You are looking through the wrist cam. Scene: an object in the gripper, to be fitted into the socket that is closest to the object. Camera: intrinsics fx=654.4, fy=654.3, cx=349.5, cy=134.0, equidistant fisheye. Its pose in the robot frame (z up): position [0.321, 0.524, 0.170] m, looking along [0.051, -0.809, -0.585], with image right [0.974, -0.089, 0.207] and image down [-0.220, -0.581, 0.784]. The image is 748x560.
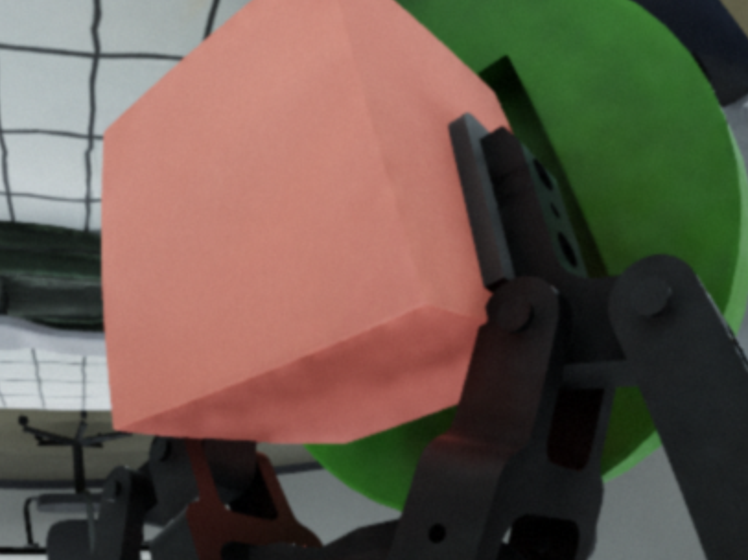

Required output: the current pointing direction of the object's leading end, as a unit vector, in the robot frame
[0.57, -0.82, -0.01]
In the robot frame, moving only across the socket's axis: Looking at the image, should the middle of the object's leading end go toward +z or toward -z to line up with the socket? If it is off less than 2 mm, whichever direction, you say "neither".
-z
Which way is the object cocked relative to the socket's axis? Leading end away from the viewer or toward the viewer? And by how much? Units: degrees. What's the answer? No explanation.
1° away
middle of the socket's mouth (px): (444, 224)
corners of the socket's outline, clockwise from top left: (322, 177), (508, 51), (613, 286), (372, 397)
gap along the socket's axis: 14 mm
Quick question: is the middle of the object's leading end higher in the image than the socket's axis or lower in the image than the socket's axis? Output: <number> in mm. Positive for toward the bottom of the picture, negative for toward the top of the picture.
13
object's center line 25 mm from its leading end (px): (362, 247)
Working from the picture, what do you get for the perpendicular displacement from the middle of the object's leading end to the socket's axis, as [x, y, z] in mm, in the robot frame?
[1.9, 1.4, -15.8]
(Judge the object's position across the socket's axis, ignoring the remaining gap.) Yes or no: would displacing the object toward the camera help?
No
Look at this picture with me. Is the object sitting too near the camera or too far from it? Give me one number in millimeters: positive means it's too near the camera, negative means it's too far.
+9 mm
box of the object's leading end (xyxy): [300, 88, 598, 443]
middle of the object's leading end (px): (424, 269)
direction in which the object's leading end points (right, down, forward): [0.62, 0.35, 0.70]
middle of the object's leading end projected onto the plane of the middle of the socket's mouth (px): (453, 279)
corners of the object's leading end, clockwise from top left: (300, 209), (497, 88), (598, 349), (346, 443)
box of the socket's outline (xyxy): [322, 51, 613, 397]
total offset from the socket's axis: 16 mm
